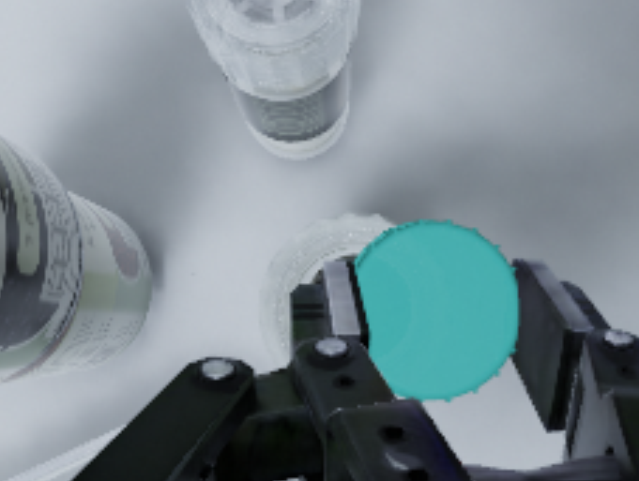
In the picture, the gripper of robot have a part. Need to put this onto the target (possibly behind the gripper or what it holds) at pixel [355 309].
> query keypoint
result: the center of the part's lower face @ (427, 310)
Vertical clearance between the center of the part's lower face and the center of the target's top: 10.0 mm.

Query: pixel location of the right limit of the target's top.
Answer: (454, 308)

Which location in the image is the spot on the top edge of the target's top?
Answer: (354, 211)

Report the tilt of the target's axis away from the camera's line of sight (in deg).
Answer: 2 degrees

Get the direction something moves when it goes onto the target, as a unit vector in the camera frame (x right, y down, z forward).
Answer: [0.08, 0.12, 0.99]

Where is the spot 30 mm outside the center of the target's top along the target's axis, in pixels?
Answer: (359, 307)

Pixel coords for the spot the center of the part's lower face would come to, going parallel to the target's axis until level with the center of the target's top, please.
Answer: (423, 311)

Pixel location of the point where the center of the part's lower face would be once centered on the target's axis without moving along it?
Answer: (356, 308)

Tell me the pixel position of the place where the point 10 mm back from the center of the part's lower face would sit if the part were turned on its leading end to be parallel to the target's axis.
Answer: (433, 309)

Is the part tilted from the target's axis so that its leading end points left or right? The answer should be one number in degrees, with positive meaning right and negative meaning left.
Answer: -4

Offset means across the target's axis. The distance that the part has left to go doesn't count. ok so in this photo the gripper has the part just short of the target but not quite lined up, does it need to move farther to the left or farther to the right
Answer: farther to the left

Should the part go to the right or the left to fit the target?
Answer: It should go to the left.
